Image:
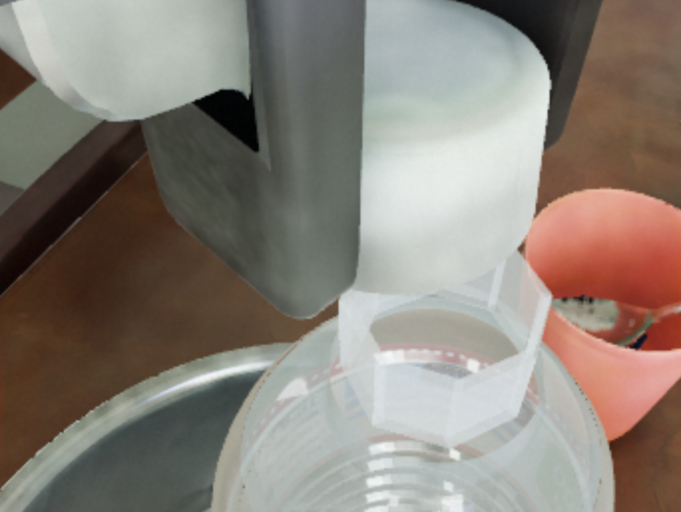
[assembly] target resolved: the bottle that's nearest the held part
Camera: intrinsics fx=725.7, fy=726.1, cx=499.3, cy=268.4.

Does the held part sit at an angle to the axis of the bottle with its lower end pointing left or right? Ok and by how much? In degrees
right, 4°

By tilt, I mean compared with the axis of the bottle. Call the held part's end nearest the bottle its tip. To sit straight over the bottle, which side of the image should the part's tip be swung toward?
Left

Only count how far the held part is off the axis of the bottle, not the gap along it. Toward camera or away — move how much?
6.0 mm toward the camera.

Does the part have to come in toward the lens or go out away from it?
in

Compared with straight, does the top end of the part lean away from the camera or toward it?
away
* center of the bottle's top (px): (449, 298)
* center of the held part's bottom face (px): (399, 195)
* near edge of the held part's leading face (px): (383, 296)
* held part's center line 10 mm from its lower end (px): (397, 118)
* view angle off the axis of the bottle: 39°
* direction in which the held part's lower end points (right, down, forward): [-0.09, 0.70, 0.71]
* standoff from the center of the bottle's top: 9.6 mm
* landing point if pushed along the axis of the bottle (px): (395, 253)
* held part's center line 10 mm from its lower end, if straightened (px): (403, 122)
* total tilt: 5°
